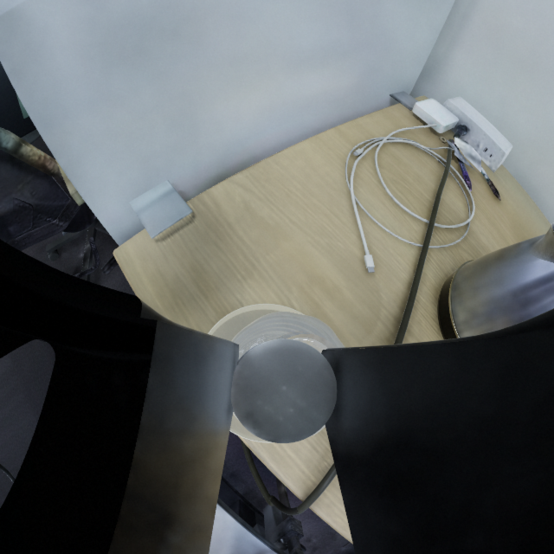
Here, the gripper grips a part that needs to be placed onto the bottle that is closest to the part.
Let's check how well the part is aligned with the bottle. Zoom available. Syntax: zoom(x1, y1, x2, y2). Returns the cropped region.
zoom(170, 320, 360, 510)
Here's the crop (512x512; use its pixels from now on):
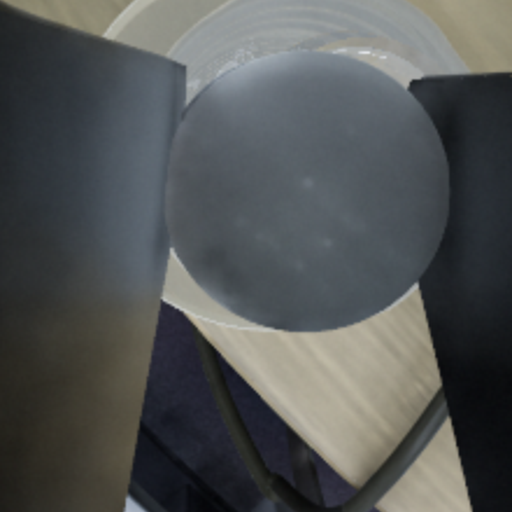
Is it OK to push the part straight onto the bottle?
Not yet. Shift the part 10 mm to the right and 5 mm toward the top of the picture. Then push it straight on.
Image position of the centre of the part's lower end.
(297,188)
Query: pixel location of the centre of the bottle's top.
(370,140)
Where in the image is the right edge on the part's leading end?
(430,184)
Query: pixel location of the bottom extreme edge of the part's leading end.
(297,320)
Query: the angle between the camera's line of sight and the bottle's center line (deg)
12.1
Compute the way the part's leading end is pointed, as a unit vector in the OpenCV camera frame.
[-0.09, 0.36, 0.93]
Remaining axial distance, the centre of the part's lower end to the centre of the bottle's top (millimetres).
Hard to tell when looking along the axis: roughly 0 to 11 mm. A look from the side would help.
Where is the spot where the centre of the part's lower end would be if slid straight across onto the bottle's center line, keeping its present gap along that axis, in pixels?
(385,137)
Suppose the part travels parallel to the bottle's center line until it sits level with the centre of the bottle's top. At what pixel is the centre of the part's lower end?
(289,186)
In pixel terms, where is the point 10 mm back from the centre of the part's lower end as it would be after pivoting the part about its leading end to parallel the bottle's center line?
(309,191)
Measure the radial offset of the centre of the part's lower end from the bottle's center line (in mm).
11
